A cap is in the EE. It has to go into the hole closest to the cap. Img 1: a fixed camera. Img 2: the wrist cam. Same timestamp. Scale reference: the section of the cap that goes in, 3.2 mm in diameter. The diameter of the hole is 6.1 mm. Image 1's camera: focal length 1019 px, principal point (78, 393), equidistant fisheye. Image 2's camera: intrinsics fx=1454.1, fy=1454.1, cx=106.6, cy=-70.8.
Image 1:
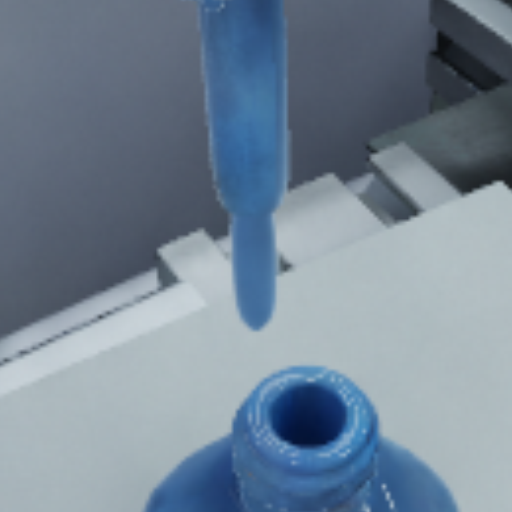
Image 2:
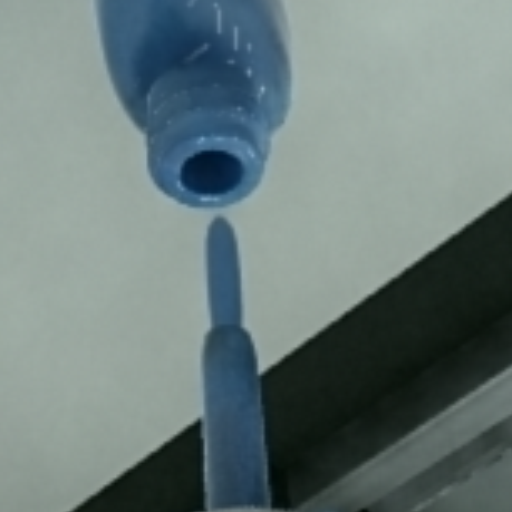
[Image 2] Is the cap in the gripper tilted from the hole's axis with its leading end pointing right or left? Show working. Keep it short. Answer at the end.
Leading end at (219, 220)
20 mm back along its center line: (231, 405)
If it were straight, that would be at (241, 402)
The difference has a component of 9.7 px left
At about 12.21 px/mm, that's 9.7 / 12.21 = 0.8 mm
Its back end leans asin(0.8 / 20) = 2° that way, so its leading end points right
So: Right
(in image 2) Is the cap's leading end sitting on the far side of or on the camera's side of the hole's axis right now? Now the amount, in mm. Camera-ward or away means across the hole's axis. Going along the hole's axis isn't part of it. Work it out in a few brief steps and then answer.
Image 2: leading end at (219, 220), hole at (211, 173)
Image 1: leading end at (256, 323), hole at (307, 414)
Let g be the gap along the axis, d the offset away from image 2's camera, and s the offset to the right in image 2
s ≈ 0.3 mm
In image 2 it looks 4.4 mm out along the axis: 0.71 g + 0.7 d = 4.4
In image 1 it looks -4.1 mm across the axis (right is positive): 0.99 d + 0.14 s = -4.1
Solving: g = 10.3 mm, d = -4.2 mm
So: 4.2 mm to the camera's side
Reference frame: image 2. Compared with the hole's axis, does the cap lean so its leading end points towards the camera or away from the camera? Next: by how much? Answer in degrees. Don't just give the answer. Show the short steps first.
If it were straight, the cap would be seen about 47° from end-on
It's seen about 48° from end-on
Its back end leans 48 - 47 = 1° away from the camera, so its leading end points towards the camera
So: 1° towards
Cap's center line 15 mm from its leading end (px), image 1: (251, 178)
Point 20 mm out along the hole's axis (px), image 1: (313, 240)
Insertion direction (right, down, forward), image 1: [0.15, 0.60, 0.79]
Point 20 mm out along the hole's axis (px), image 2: (230, 334)
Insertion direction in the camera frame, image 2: [-0.03, -0.58, 0.81]
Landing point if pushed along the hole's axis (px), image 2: (210, 143)
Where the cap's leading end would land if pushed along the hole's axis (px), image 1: (258, 403)
